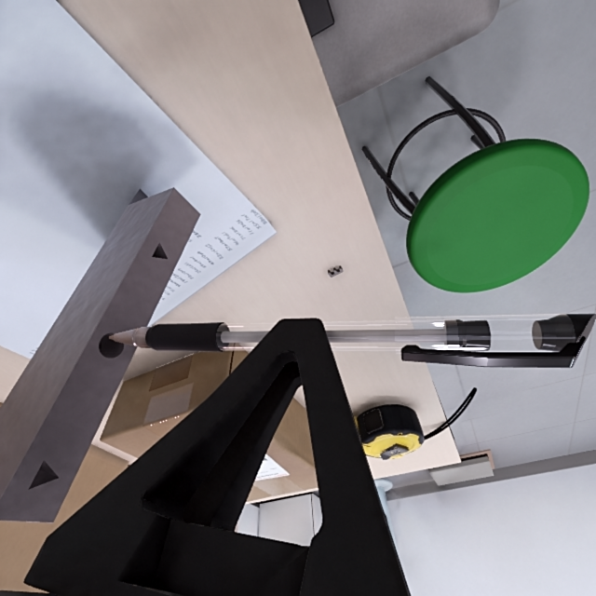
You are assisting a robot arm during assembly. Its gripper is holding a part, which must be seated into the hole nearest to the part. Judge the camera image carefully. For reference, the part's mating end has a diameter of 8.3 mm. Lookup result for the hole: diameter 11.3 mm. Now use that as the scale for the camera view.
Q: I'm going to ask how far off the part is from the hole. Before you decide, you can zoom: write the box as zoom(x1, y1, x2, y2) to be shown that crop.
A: zoom(20, 270, 160, 410)
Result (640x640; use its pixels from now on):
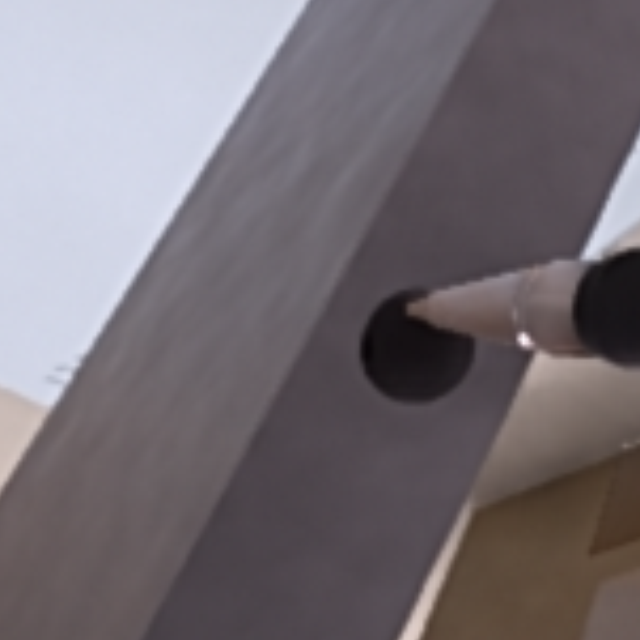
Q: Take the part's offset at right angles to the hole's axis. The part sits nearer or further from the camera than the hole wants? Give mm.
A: Nearer, 7.1 mm.
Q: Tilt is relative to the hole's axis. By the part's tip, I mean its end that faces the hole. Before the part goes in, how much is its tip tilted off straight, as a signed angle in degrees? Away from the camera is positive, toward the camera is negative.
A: -14°
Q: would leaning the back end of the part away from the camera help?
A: no
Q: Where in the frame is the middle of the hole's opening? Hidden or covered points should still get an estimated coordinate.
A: (420, 345)
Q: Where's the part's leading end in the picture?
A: (410, 309)
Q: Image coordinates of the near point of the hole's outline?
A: (359, 347)
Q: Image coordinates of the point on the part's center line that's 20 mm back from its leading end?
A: (589, 308)
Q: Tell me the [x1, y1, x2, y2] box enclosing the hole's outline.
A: [360, 286, 476, 404]
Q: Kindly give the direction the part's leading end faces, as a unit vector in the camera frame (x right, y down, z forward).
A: [-0.95, 0.04, 0.31]
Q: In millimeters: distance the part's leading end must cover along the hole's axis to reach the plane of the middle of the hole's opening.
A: 10.9 mm
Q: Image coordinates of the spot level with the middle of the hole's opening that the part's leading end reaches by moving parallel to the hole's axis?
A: (345, 312)
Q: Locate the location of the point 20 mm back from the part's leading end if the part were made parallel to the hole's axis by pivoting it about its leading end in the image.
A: (543, 303)
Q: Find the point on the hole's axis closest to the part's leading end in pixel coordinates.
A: (484, 343)
